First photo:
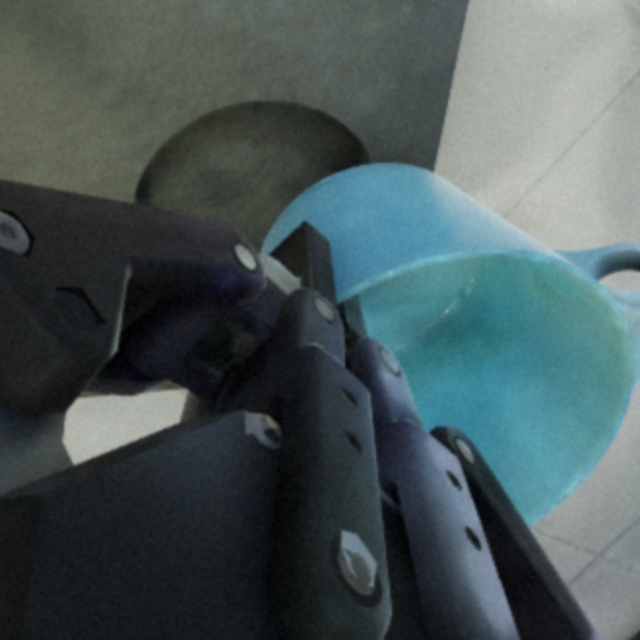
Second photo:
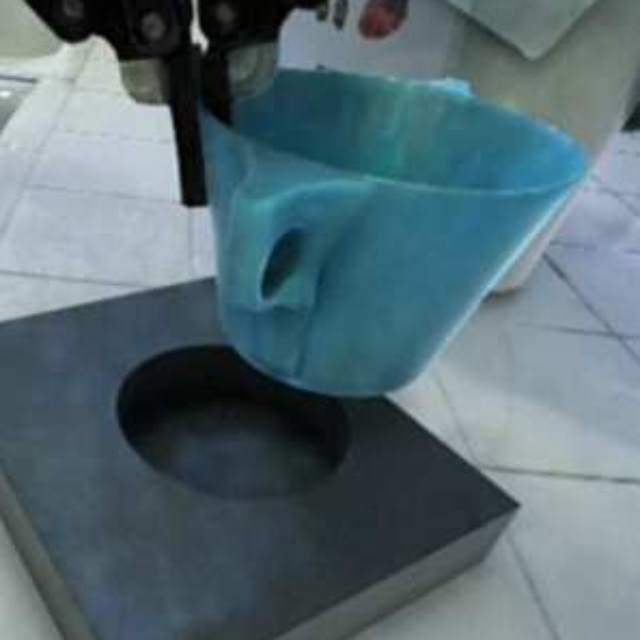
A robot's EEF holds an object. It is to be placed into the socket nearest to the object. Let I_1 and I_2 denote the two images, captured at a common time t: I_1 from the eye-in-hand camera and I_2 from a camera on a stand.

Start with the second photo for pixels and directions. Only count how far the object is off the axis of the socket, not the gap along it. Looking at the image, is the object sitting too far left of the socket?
No

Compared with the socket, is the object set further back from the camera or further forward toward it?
Further back

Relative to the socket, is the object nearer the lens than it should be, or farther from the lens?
Farther
